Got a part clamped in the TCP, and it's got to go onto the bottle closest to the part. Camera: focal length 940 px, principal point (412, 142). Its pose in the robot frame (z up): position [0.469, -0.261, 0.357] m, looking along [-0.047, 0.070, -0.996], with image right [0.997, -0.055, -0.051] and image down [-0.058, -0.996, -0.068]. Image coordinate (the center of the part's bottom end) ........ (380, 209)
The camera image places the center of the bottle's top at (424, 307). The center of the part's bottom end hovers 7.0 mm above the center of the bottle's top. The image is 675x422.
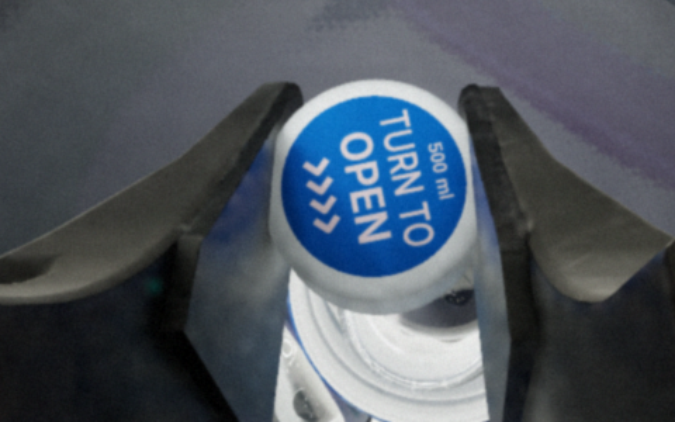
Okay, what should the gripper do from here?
Tilt the part's back end 12 degrees down in the image, pivoting on its leading end. Shift the part 6.1 mm right and 15.2 mm down in the image. Then push it straight on.
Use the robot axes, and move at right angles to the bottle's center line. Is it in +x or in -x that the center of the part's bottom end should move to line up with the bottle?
+x
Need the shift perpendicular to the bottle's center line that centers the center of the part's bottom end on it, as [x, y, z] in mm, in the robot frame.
[5.3, -15.5, 0.0]
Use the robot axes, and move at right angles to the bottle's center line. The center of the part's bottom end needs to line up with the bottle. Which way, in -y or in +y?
-y
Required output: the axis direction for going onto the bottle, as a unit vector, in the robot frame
[0.00, 0.00, -1.00]
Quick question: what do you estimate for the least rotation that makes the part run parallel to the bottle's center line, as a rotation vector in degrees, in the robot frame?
[11, -2, 0]
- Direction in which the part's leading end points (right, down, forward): [0.03, 0.27, 0.96]
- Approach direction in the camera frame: [0.05, 0.07, 1.00]
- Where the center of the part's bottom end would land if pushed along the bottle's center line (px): (384, 208)
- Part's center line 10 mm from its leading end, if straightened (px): (374, 209)
